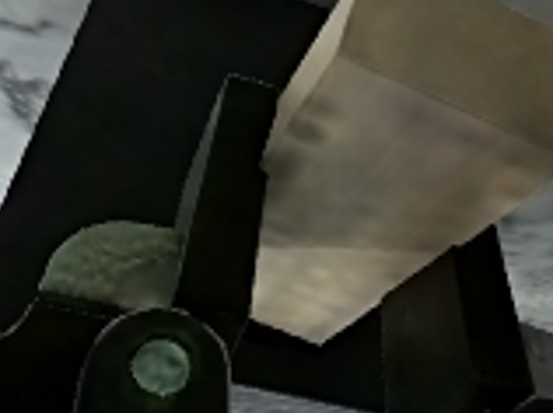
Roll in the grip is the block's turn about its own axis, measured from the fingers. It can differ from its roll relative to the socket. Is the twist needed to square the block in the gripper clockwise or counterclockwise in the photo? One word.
counterclockwise
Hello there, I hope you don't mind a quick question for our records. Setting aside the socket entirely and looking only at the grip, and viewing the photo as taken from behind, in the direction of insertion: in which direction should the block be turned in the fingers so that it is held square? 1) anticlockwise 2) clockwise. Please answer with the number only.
1
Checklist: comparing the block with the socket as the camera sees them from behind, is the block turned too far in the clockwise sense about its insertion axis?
Yes
